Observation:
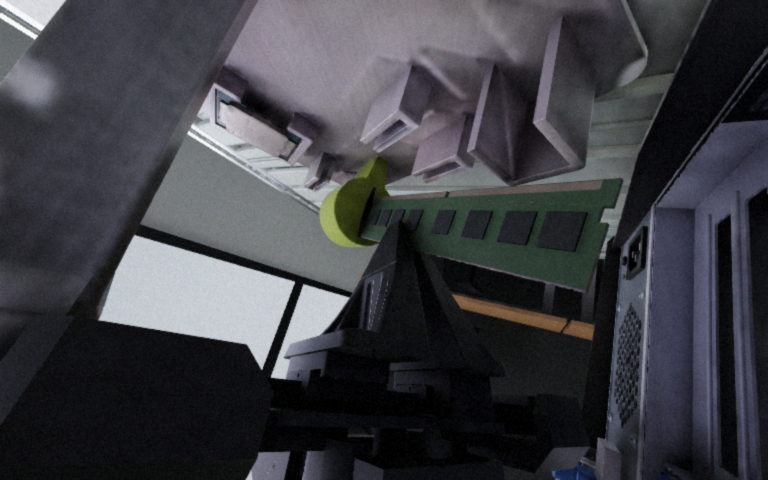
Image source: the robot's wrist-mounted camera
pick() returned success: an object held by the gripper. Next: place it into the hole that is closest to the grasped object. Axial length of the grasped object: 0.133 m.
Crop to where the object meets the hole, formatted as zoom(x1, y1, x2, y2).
zoom(320, 120, 540, 340)
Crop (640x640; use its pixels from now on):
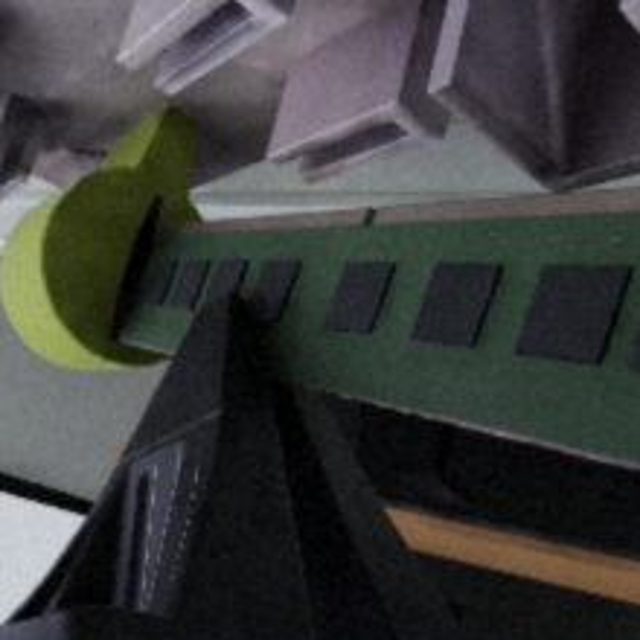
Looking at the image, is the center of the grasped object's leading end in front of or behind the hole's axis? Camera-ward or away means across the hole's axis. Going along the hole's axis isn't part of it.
in front
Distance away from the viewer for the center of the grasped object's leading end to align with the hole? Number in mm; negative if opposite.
2
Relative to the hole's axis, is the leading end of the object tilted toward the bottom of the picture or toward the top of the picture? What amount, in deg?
up, 8°
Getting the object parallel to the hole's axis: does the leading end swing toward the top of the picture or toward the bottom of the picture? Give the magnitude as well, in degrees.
down, 8°
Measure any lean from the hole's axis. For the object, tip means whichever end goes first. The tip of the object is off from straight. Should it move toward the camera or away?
toward
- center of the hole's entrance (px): (136, 266)
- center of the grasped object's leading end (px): (143, 282)
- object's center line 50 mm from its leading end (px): (263, 291)
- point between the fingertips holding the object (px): (239, 307)
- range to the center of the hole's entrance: 18.6 cm
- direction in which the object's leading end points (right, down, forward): [-0.48, -0.11, 0.87]
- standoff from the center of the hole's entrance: 5 mm
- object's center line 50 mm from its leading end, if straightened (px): (277, 249)
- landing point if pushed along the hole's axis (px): (133, 285)
